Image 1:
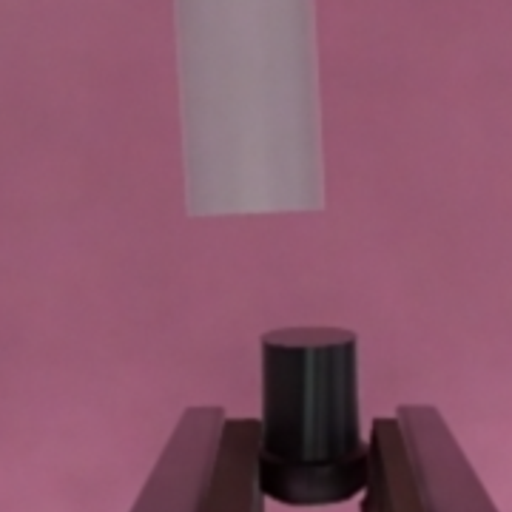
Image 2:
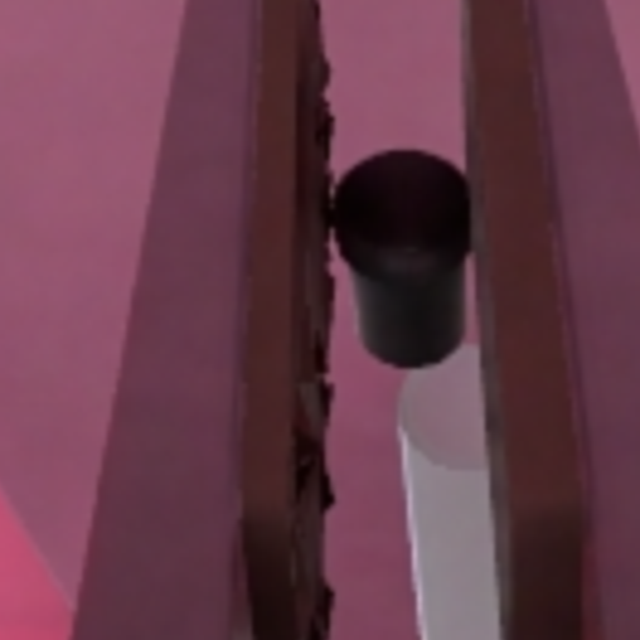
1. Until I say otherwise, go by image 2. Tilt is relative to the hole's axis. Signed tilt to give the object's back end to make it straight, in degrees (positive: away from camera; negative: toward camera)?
-4°
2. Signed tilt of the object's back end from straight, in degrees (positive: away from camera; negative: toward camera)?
+4°
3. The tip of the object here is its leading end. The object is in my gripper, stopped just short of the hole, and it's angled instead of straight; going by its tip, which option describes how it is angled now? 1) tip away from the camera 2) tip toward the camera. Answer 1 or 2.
2
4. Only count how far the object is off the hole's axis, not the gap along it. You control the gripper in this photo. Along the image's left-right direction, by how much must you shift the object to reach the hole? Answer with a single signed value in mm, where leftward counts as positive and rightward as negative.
-3.3 mm
